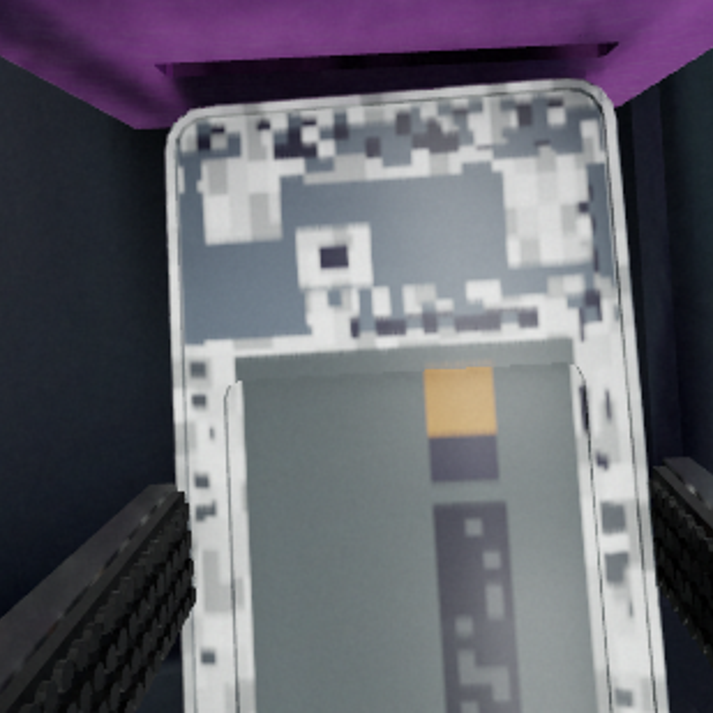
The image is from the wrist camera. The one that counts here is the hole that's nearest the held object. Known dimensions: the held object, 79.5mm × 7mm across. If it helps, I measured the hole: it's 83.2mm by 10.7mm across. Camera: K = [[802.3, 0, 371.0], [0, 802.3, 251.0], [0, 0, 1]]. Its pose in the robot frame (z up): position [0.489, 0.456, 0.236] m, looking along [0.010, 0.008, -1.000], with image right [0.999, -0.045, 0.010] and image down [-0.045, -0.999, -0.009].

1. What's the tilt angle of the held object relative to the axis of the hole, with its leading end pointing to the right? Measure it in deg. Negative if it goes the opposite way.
-0.9
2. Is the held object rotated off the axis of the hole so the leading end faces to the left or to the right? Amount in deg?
0.9 deg left
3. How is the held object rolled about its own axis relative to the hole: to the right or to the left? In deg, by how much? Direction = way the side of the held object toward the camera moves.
3.9 deg left
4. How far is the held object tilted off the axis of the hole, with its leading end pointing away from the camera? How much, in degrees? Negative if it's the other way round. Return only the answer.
+4.9
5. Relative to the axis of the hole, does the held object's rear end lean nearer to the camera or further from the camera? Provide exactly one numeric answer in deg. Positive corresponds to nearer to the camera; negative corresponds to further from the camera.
+4.9
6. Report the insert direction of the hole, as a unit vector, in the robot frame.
[0.00, 1.00, 0.00]
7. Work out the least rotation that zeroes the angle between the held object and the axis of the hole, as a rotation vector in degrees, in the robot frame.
[5, 0, -1]
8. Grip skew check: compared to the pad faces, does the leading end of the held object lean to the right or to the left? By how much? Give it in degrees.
0.1 deg right
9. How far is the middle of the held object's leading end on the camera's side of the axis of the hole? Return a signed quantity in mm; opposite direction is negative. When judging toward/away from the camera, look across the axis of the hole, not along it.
+3
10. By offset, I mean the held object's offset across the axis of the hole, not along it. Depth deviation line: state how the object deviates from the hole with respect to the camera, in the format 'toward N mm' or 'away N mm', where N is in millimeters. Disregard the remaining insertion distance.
toward 3 mm
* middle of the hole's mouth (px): [386, 60]
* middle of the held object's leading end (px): [384, 95]
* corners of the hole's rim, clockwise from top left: [152, 63], [621, 42], [604, 57], [167, 77]
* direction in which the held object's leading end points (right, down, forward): [-0.06, -0.99, 0.09]
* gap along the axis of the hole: 7 mm
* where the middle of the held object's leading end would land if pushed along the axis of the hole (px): [382, 56]
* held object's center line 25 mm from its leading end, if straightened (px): [390, 234]
